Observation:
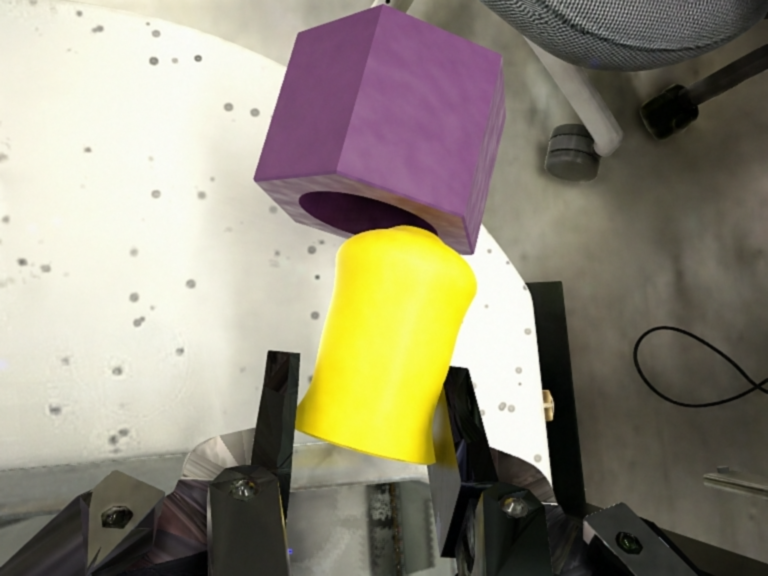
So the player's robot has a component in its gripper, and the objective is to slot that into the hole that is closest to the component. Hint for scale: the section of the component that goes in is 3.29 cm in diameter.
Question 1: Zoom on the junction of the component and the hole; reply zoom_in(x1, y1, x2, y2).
zoom_in(240, 130, 650, 540)
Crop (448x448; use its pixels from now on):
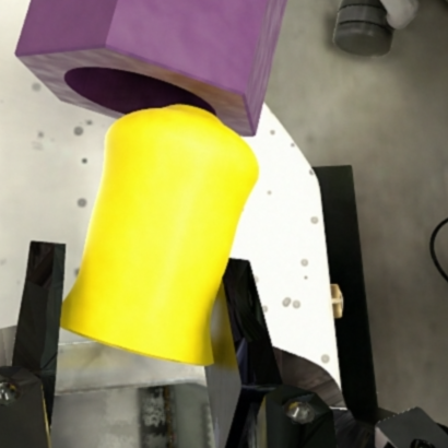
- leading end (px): (194, 109)
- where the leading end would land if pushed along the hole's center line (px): (196, 100)
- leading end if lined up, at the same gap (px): (137, 106)
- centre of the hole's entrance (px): (140, 98)
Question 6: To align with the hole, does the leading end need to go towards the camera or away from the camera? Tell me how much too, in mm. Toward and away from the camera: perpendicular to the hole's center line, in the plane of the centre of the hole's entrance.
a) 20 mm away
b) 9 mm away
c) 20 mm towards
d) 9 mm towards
b
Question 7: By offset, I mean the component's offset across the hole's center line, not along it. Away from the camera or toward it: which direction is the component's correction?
Away from the camera.
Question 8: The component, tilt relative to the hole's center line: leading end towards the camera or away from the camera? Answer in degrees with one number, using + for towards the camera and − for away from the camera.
3.7
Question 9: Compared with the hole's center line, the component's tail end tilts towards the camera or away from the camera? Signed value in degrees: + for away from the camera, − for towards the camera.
3.7
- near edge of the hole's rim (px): (142, 74)
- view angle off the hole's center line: 74.2 degrees
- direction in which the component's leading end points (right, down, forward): [0.26, -0.96, 0.12]
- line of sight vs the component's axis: 77.7 degrees
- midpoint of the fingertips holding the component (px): (135, 284)
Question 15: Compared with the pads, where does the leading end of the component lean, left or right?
right
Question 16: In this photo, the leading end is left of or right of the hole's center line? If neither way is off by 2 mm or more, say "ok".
right
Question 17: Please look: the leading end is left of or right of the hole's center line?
right
